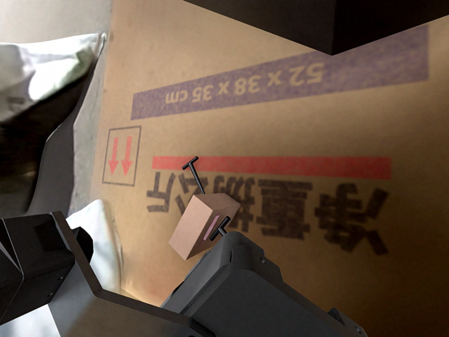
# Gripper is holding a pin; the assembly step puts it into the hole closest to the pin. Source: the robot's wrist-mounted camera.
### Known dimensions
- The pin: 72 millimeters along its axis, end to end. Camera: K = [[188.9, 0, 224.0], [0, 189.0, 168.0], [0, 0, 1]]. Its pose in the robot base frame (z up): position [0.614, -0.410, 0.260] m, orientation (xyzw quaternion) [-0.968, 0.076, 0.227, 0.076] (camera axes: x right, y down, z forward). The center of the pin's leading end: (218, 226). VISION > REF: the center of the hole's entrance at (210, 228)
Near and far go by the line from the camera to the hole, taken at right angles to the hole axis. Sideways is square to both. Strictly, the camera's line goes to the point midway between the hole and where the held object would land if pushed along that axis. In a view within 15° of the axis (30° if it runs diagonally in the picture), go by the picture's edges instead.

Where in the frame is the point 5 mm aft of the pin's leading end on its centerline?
(221, 230)
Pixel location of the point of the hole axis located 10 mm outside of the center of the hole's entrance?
(217, 235)
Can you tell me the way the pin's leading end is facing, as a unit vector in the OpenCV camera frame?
[-0.63, -0.61, 0.48]
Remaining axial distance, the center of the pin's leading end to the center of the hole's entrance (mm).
6.0 mm
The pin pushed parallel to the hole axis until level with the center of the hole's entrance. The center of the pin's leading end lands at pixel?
(213, 222)
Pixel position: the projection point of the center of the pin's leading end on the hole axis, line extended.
(214, 232)
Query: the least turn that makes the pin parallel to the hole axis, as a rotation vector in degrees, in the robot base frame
[3, 3, 9]
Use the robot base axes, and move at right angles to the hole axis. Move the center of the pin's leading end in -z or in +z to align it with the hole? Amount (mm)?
-z, 0.6 mm
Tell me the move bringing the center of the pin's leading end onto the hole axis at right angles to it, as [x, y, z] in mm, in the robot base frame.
[-4.6, -5.5, -0.6]
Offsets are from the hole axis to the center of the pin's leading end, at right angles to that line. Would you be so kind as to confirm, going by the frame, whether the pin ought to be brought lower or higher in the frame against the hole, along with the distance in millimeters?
Lower, 6.2 mm
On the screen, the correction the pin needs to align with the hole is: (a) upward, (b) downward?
(b) downward
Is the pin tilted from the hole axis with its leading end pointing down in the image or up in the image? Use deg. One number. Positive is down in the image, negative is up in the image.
-10.3
